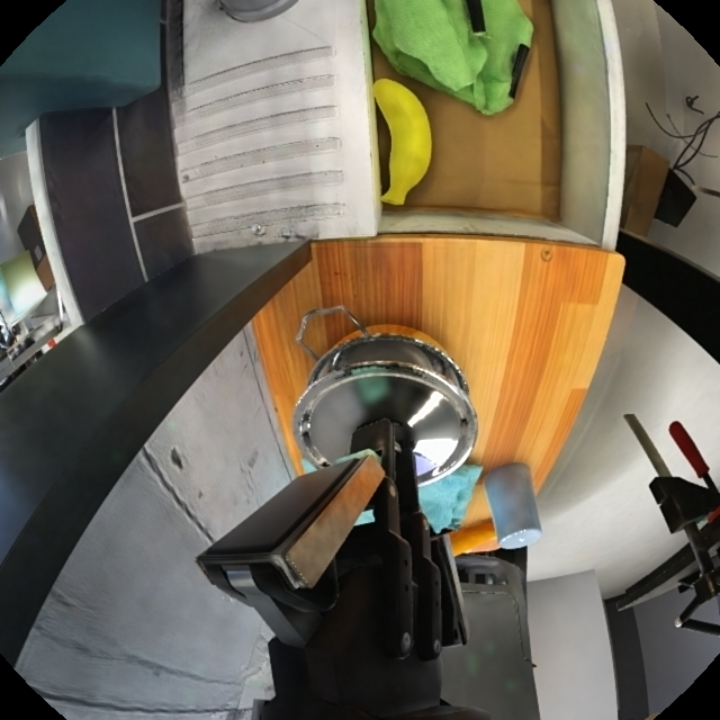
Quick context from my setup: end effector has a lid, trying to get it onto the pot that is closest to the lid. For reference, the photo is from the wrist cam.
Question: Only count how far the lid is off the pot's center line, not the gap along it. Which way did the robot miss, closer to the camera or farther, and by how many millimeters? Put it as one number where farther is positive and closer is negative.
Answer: -2.6 mm
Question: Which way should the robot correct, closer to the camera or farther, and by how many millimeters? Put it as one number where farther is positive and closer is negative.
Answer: +2.6 mm
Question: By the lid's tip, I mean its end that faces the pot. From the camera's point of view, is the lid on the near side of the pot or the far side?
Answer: The near side.
